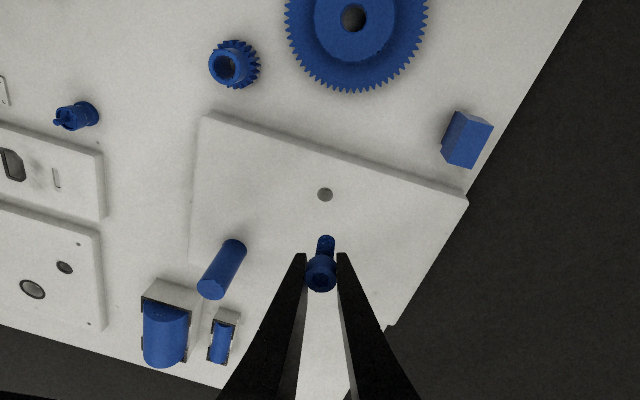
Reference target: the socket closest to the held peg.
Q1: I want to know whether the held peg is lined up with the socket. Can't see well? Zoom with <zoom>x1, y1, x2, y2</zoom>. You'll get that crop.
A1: <zoom>260, 160, 410, 310</zoom>
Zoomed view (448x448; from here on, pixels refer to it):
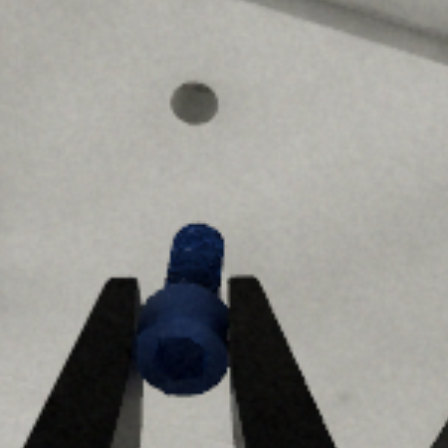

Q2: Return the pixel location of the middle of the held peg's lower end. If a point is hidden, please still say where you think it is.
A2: (198, 243)

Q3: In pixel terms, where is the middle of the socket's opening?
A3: (194, 103)

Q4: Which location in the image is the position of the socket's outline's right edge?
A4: (217, 108)

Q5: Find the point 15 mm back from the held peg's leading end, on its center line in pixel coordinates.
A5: (190, 297)

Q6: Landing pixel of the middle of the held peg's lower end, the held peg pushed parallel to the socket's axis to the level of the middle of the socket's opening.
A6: (218, 133)

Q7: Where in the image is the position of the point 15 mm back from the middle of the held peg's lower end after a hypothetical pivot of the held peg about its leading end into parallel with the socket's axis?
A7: (187, 304)

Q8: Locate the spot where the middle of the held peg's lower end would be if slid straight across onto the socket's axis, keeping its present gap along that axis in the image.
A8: (169, 208)

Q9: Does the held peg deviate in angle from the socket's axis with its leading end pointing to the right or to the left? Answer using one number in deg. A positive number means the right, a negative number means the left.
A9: -1

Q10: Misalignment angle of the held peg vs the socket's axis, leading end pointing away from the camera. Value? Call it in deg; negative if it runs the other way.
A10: 5

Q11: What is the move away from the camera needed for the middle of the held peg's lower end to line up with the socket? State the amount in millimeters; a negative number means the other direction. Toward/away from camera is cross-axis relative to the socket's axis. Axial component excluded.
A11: -5.2
